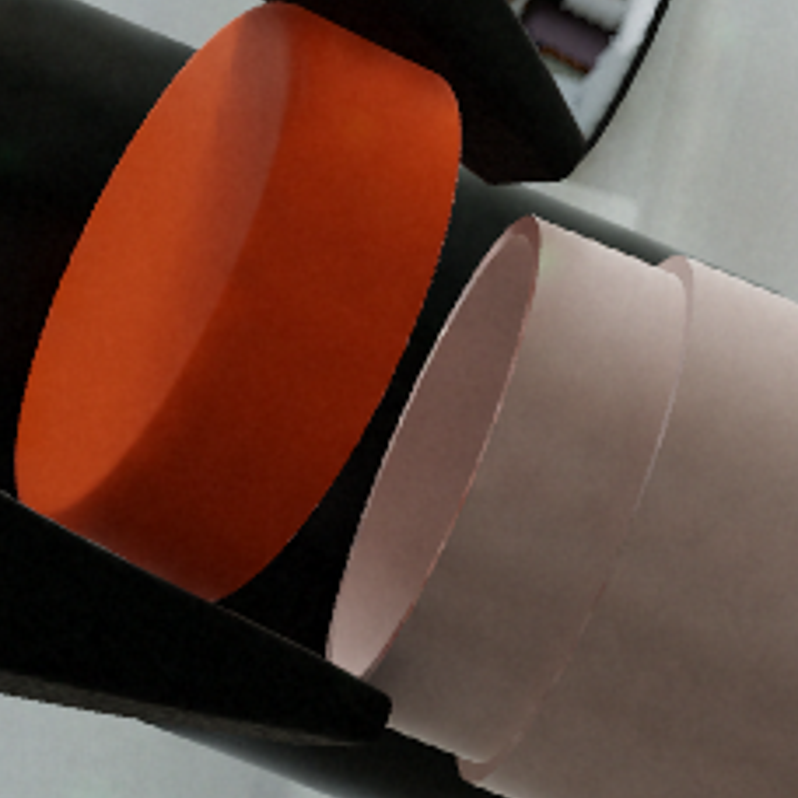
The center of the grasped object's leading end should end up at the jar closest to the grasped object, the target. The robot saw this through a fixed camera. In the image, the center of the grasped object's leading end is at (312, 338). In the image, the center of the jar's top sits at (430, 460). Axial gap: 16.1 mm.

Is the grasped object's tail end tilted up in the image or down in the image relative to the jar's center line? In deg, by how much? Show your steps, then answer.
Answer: Leading end at (312, 338)
10 mm back along its center line: (221, 294)
If it were straight, that would be at (215, 298)
The difference has a component of 5.3 px up in the image
At about 10.64 px/mm, that's 5.3 / 10.64 = 0.5 mm
Its tail end leans asin(0.5 / 10) = 3° that way, so its leading end points down in the image
So: up, 3°
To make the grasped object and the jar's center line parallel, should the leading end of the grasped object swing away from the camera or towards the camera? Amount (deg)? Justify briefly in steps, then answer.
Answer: If it were straight, the grasped object would be seen about 81° from end-on
It's seen about 73° from end-on
Its tail end leans 81 - 73 = 8° towards the camera, so its leading end points away from the camera
So: towards, 8°
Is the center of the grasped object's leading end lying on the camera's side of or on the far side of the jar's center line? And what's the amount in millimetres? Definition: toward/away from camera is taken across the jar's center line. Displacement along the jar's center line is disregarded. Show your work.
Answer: Leading end at (312, 338), jar at (430, 460)
Gap along the axis ≈ 16.1 mm
Pushed straight on, it lands at (468, 402)
Its miss has a component of 12.8 px towards the camera
Scale that way ≈ 1.83 px/mm
Offset = 12.8 / 1.83 = 7.0 mm
So: camera's side, 7.0 mm
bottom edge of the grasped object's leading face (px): (189, 602)
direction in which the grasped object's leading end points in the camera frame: [0.86, 0.40, 0.30]
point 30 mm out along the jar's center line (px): (142, 341)
